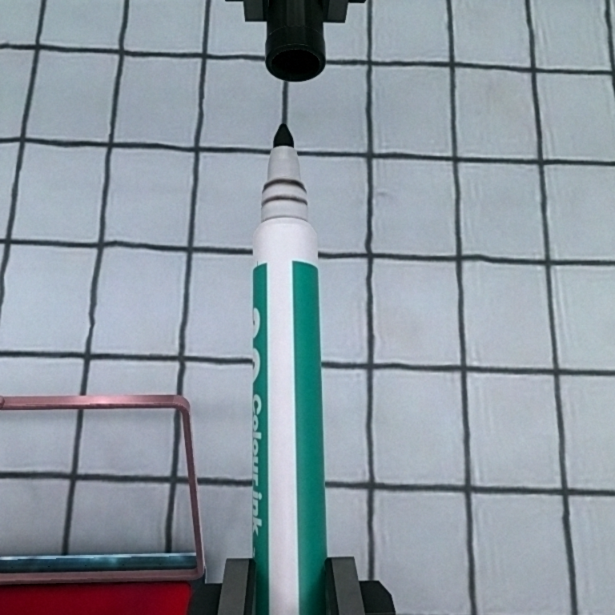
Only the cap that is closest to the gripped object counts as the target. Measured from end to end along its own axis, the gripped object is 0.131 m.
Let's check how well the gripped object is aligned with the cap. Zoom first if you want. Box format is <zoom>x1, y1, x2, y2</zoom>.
<zoom>190, 10, 460, 280</zoom>
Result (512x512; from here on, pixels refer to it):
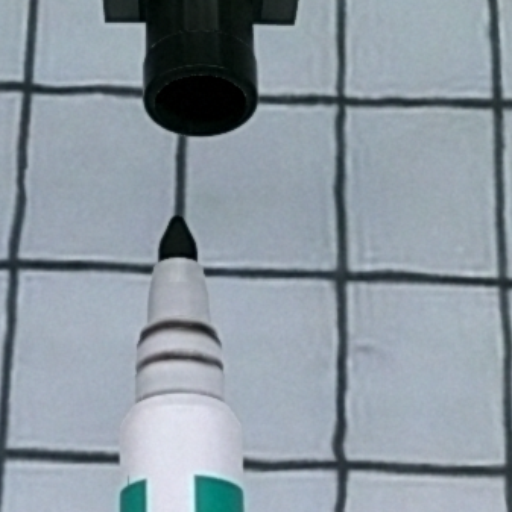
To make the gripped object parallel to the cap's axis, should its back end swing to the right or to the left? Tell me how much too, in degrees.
0 deg
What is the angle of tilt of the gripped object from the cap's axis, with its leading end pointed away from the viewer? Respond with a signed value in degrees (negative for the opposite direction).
-1
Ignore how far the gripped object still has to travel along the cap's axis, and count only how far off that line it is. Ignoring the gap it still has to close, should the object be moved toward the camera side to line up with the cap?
Yes
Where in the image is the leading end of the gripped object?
(177, 217)
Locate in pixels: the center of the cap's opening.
(200, 104)
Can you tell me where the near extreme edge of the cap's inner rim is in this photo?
(200, 75)
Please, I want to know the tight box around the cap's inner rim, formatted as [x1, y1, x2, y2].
[155, 75, 246, 132]
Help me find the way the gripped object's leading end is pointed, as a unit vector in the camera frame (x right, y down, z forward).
[-0.02, -0.96, 0.28]
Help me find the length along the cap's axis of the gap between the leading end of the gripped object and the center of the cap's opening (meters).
0.0157 m
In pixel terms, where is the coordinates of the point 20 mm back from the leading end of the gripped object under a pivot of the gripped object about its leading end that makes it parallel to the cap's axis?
(178, 348)
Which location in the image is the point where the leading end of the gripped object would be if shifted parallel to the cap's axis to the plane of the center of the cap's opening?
(176, 120)
